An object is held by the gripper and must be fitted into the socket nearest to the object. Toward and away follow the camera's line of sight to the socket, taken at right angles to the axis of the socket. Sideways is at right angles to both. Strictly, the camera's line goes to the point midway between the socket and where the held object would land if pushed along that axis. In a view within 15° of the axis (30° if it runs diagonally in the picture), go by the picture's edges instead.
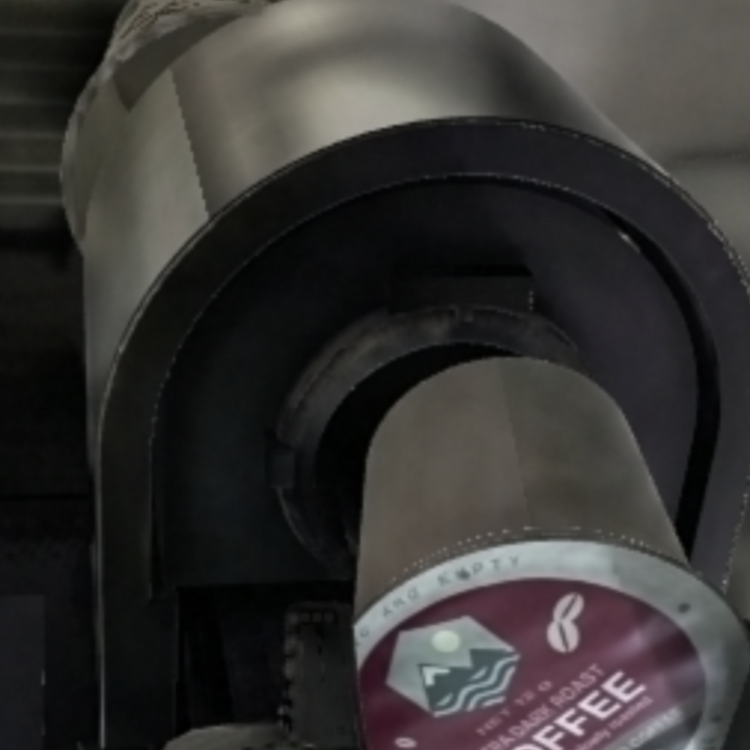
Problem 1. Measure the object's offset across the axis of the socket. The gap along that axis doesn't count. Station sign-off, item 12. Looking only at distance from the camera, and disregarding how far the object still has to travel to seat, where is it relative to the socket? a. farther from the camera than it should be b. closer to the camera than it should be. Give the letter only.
b

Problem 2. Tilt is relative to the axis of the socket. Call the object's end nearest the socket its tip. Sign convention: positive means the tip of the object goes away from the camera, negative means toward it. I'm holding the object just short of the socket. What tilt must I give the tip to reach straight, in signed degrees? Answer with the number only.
3

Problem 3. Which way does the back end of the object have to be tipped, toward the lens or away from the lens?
Toward the lens

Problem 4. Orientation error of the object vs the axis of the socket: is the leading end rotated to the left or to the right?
right

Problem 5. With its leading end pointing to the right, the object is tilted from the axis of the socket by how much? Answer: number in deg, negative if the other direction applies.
11

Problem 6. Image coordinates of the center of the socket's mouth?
(447, 466)

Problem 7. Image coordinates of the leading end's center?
(499, 466)

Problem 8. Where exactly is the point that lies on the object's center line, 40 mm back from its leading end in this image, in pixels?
(532, 674)

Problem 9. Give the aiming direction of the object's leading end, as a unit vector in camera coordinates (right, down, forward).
[-0.01, -0.62, 0.79]

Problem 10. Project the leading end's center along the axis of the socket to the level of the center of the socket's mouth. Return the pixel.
(437, 347)
